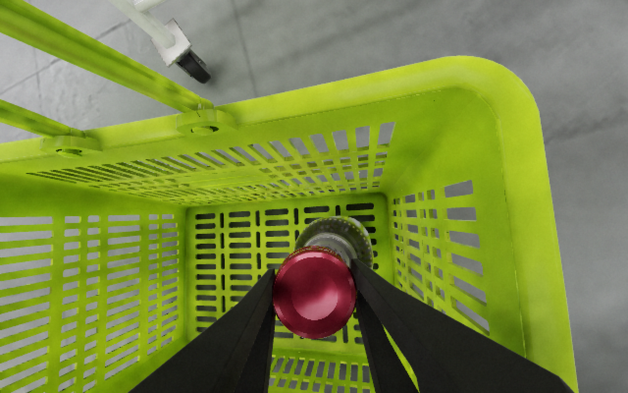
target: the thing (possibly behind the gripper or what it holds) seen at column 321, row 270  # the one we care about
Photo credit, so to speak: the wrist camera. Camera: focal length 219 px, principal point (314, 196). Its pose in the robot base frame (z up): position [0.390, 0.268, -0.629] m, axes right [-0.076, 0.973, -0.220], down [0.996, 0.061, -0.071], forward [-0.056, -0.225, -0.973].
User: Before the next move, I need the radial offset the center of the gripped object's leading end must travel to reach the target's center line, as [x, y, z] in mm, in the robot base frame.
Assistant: [-0.4, 0.1, 0.0]
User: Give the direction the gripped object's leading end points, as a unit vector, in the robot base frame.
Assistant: [0.07, -0.25, -0.97]
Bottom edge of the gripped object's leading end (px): (313, 322)
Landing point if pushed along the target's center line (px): (321, 271)
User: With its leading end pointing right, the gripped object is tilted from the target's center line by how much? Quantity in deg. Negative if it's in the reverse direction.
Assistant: -15
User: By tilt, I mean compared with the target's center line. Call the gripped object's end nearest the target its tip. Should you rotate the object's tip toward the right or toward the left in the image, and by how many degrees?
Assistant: Toward the right, 15°
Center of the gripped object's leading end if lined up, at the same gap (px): (313, 282)
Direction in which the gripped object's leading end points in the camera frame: [-0.04, 0.12, 0.99]
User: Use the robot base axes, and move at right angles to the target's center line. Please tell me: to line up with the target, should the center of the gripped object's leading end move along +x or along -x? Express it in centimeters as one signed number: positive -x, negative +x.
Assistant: 0.04
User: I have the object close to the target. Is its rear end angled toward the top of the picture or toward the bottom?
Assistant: Top
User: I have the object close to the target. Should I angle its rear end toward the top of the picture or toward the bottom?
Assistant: Bottom
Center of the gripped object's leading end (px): (313, 283)
